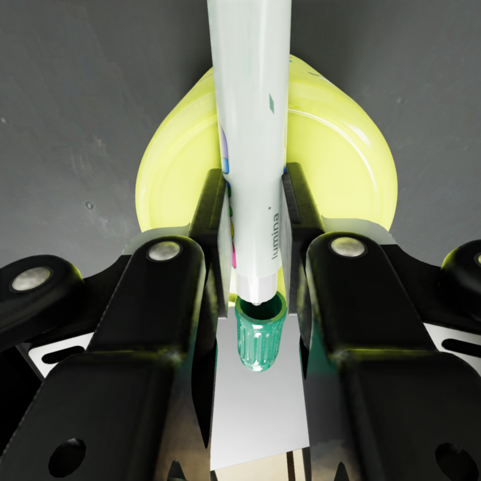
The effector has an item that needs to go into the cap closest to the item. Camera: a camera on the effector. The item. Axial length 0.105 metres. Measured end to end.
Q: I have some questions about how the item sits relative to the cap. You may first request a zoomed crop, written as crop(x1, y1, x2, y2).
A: crop(140, 160, 360, 380)
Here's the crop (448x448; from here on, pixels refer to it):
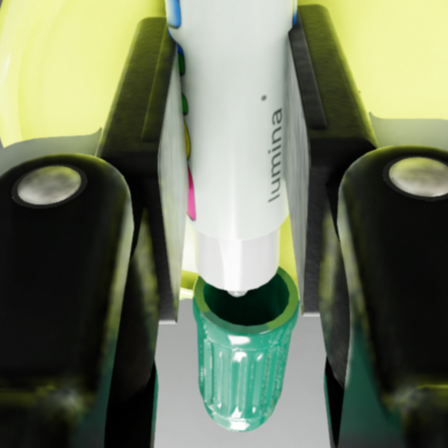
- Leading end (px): (237, 293)
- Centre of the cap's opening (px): (246, 292)
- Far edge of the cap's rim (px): (247, 262)
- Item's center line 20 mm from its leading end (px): (235, 200)
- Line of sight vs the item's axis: 43 deg
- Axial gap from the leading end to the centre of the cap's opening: 1.5 mm
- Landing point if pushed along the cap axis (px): (237, 299)
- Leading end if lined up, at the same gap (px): (246, 286)
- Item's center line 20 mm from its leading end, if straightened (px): (242, 200)
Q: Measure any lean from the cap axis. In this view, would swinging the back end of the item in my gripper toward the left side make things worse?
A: Yes
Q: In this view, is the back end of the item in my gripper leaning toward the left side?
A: Yes
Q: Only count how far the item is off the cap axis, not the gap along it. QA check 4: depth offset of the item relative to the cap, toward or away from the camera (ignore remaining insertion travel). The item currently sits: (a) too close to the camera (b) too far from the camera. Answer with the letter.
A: a
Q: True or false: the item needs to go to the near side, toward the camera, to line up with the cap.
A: False
